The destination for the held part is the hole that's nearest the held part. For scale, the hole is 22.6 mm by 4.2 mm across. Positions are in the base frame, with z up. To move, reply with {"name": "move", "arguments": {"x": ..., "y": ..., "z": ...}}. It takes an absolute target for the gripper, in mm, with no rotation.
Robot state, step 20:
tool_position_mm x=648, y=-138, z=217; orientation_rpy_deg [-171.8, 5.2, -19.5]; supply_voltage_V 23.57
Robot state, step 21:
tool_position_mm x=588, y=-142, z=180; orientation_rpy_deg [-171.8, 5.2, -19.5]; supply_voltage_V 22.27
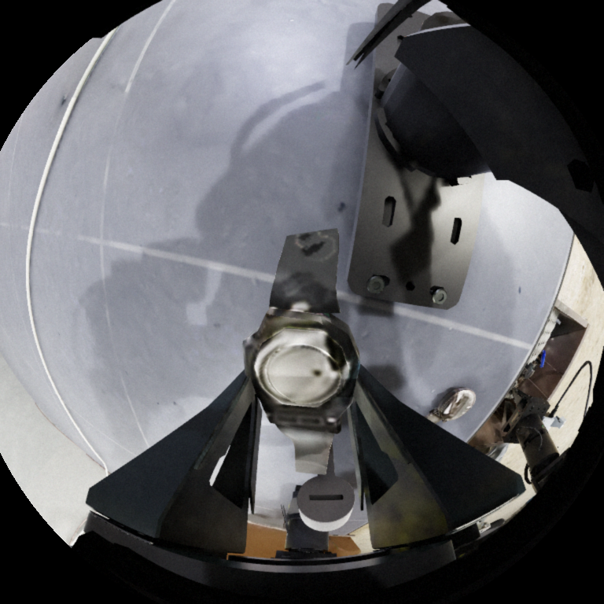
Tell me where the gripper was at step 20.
x=648, y=-138, z=217

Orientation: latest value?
[-171.8, 5.2, -19.5]
